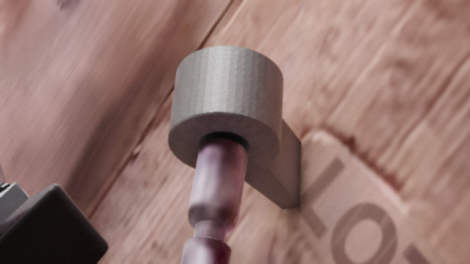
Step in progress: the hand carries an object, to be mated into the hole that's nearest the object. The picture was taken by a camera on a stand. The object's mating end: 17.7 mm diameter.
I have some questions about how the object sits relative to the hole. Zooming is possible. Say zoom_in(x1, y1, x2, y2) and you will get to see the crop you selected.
zoom_in(140, 74, 330, 264)
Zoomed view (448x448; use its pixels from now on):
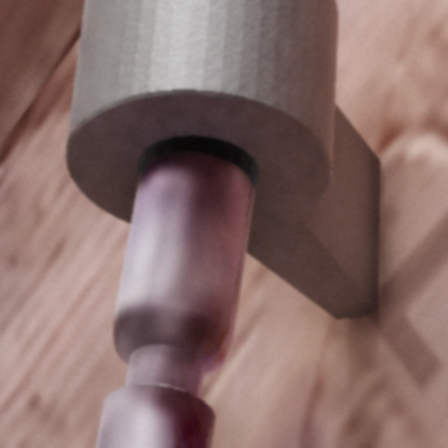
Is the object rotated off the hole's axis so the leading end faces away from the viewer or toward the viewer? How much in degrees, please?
0 degrees
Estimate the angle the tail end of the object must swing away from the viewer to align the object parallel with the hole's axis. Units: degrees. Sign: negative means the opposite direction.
0
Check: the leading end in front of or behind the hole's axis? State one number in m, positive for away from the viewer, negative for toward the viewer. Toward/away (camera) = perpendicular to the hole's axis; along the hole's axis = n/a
-0.002
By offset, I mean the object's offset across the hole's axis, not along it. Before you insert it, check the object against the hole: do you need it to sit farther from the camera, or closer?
Farther
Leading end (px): x=197, y=182
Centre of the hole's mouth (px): x=198, y=170
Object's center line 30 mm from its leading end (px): x=168, y=353
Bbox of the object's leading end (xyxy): [140, 149, 255, 214]
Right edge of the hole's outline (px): x=259, y=175
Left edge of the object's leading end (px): x=139, y=174
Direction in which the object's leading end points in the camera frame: [0.13, -0.81, 0.57]
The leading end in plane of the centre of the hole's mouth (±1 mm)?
No
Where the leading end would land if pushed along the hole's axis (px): x=199, y=163
